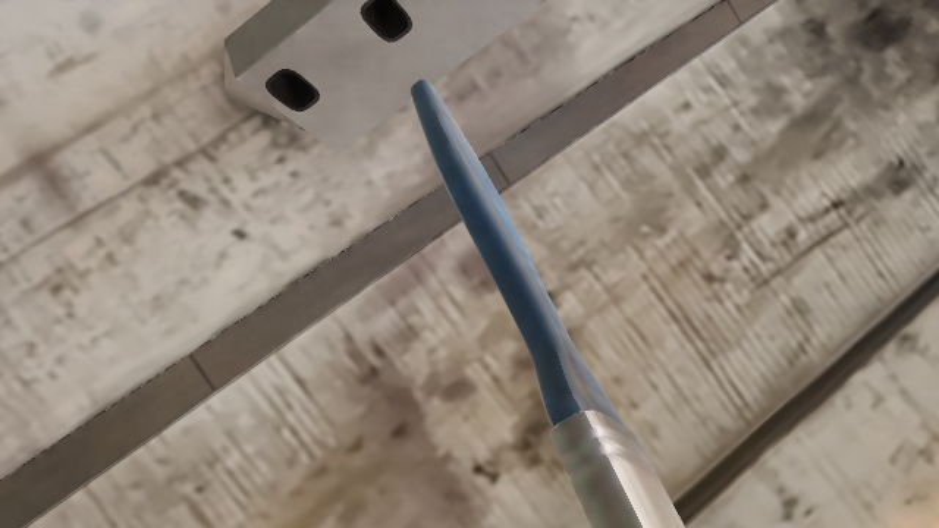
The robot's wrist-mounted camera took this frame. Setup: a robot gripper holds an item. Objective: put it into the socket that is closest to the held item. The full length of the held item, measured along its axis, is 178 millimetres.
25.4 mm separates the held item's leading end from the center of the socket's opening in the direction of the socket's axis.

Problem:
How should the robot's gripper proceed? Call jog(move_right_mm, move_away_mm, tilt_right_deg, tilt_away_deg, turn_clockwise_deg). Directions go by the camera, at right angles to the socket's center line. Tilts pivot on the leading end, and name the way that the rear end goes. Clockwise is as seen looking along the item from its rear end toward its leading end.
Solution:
jog(-0.2, -1.6, -1, 3, 0)
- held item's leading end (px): (419, 83)
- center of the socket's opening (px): (387, 18)
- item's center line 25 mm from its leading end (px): (451, 148)
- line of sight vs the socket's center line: 40°
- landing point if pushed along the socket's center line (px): (389, 22)
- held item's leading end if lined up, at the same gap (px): (416, 79)
